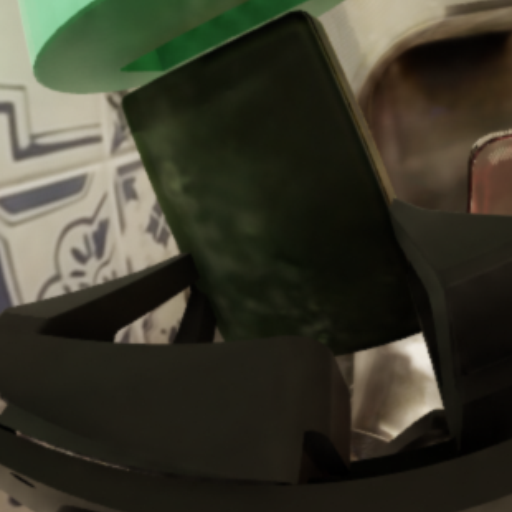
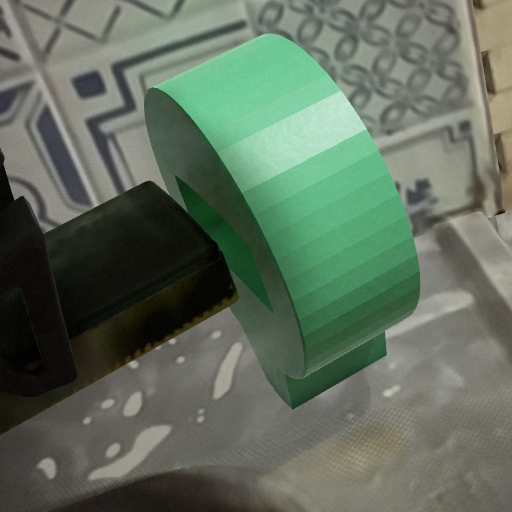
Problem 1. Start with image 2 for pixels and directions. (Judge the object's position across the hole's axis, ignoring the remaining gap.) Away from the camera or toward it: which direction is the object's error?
Away from the camera.

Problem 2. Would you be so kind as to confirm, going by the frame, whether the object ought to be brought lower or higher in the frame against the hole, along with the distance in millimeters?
Lower, 6.3 mm
